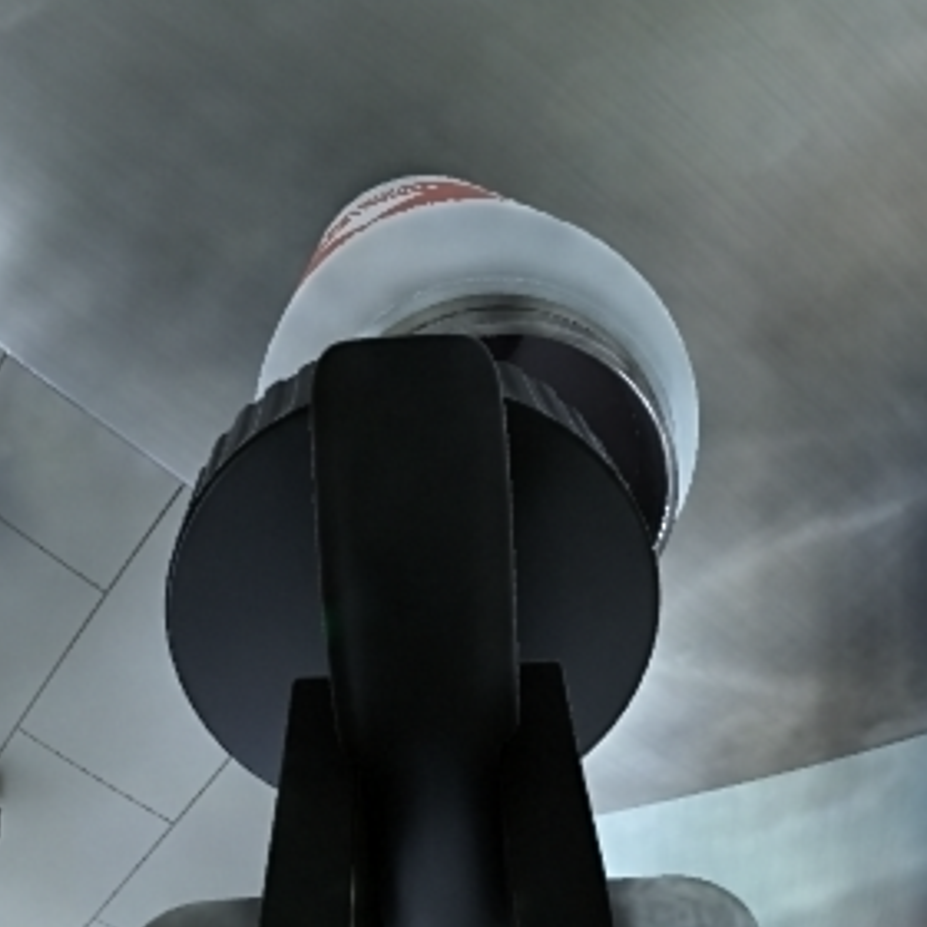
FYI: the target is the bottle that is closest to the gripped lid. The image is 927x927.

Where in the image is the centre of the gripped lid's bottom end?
[408, 561]
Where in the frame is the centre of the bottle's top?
[505, 501]
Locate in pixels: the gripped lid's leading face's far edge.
[454, 738]
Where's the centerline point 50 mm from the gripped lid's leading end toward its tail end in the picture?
[426, 756]
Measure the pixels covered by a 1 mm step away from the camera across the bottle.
5.7
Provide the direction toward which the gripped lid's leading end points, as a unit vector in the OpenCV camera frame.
[-0.09, -0.31, 0.95]
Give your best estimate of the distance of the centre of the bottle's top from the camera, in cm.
15.8 cm
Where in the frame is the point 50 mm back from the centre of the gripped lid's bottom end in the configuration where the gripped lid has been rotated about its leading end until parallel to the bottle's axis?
[427, 753]
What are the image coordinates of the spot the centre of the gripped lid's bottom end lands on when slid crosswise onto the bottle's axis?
[514, 527]
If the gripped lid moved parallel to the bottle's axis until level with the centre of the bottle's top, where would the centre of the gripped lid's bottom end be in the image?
[405, 533]
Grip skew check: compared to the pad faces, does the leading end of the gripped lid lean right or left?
Left
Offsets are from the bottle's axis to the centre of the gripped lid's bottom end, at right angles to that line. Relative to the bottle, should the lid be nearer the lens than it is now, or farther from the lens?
Nearer
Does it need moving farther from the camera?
No.
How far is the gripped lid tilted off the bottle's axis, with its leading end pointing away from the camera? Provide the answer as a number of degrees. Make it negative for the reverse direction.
-0.4
